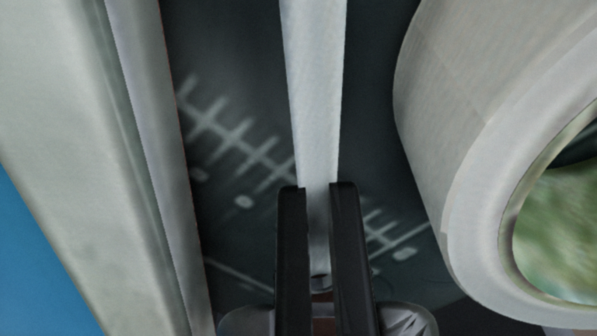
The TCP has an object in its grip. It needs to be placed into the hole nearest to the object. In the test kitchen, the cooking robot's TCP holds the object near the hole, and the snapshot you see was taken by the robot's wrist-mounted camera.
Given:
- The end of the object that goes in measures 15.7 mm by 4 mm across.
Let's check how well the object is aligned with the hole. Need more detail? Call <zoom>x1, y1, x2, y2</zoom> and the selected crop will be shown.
<zoom>240, 156, 420, 336</zoom>
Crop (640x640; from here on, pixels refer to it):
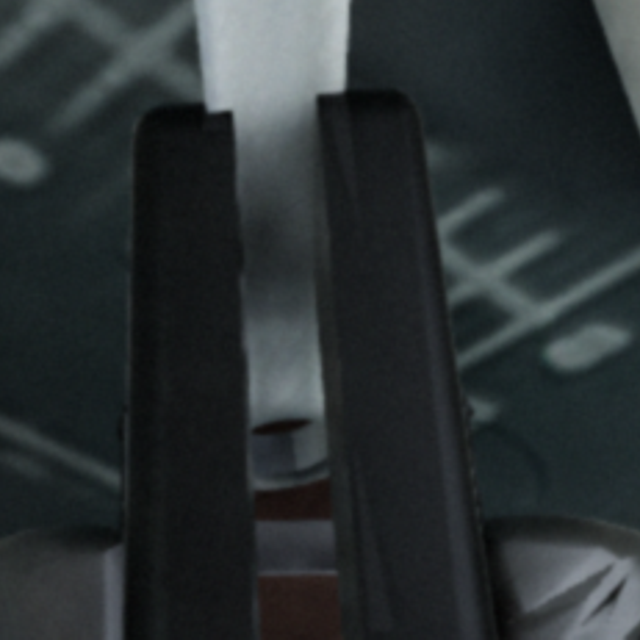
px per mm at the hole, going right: 10.7
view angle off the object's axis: 26 degrees
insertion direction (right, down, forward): [0.04, 0.76, 0.64]
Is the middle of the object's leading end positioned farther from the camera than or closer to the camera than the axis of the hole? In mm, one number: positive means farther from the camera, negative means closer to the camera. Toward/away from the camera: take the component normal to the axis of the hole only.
+7
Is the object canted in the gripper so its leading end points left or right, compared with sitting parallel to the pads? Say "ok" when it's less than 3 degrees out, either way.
ok
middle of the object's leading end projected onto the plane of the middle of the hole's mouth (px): (279, 482)
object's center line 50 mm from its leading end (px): (271, 133)
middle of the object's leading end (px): (279, 468)
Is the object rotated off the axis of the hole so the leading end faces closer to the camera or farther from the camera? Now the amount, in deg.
farther, 6 degrees
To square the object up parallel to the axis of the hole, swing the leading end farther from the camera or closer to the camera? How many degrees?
closer, 6 degrees
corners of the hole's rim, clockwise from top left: (190, 525), (363, 522), (368, 570), (189, 573)
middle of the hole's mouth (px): (277, 547)
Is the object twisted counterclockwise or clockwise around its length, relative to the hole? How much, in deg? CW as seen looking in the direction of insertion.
counterclockwise, 6 degrees
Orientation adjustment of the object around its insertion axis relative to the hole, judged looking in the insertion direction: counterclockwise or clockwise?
clockwise
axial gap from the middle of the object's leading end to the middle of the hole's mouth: 2 mm
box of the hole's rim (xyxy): [189, 522, 368, 573]
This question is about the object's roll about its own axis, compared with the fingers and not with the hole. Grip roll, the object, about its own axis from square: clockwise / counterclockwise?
counterclockwise
